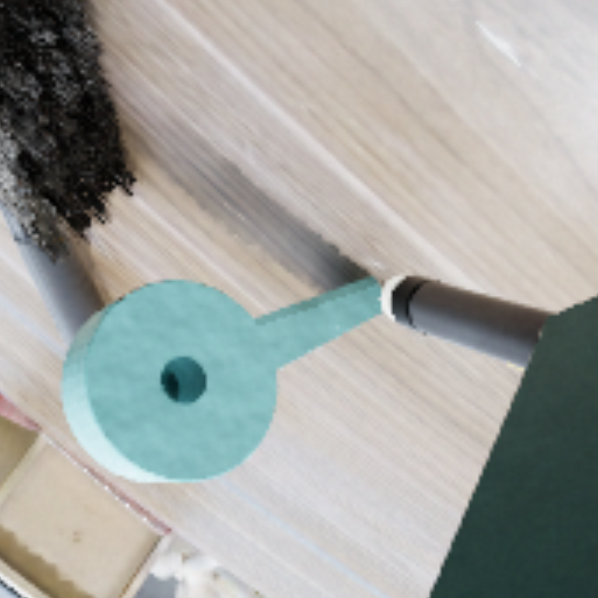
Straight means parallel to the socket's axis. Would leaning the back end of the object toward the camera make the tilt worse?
Yes
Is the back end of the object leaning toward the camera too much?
Yes
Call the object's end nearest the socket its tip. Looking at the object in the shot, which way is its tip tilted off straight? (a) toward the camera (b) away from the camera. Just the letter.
b
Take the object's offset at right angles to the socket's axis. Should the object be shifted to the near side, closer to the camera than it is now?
No
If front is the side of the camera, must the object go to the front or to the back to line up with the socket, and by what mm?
To the back, 1 mm.
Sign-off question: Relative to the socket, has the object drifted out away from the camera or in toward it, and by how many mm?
In toward the camera, 1 mm
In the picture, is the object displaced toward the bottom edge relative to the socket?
No
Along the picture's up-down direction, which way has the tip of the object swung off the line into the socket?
Upward
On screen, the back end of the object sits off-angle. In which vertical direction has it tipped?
Down
